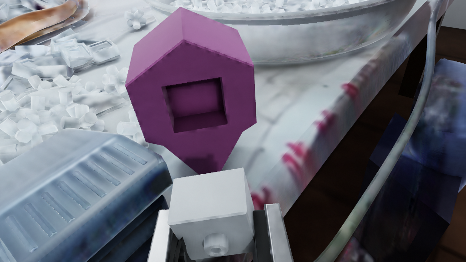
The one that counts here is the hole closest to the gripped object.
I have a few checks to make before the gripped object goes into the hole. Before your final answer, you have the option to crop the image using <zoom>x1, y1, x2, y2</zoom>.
<zoom>80, 12, 330, 262</zoom>
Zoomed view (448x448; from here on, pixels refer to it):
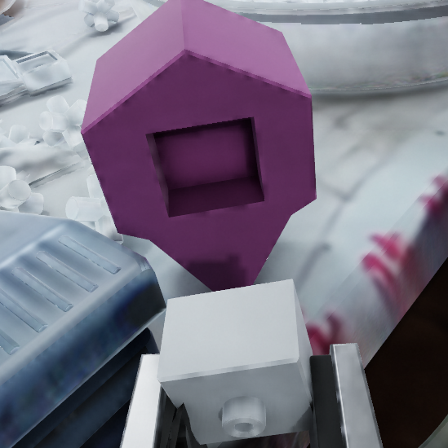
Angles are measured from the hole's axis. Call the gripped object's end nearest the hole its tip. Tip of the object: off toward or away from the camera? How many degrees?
Toward, 2°
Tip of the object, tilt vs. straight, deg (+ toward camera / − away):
2°
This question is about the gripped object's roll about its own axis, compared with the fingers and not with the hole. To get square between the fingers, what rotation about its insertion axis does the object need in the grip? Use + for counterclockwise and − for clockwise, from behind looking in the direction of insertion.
-10°
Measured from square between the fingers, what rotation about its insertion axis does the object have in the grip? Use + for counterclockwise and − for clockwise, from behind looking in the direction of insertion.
10°
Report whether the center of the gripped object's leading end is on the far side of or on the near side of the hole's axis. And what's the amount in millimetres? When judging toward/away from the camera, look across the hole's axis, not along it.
far side, 4 mm
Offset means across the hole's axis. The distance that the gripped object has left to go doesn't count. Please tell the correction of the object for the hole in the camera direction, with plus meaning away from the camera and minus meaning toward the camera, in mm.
-4 mm
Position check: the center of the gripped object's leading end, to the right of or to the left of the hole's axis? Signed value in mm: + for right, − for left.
+2
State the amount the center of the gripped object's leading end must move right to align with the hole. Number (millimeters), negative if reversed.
-2
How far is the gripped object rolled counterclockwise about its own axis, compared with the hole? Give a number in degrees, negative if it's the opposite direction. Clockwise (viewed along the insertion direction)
+7
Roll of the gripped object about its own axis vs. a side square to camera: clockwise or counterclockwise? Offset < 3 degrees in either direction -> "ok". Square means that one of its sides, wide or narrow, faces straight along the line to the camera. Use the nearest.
counterclockwise
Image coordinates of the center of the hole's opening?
(209, 169)
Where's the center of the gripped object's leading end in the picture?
(244, 325)
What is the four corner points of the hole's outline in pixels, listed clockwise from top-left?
(145, 134), (253, 116), (264, 201), (168, 217)
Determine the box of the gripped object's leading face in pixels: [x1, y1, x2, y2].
[168, 276, 312, 366]
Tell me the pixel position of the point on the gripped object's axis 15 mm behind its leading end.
(244, 420)
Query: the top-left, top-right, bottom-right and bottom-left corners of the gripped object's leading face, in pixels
(168, 297), (292, 276), (312, 350), (203, 366)
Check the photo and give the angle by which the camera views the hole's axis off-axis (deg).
34 degrees
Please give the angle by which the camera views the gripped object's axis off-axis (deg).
53 degrees
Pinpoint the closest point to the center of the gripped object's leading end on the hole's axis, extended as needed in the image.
(225, 309)
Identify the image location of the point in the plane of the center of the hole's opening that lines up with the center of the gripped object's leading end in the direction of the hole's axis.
(223, 185)
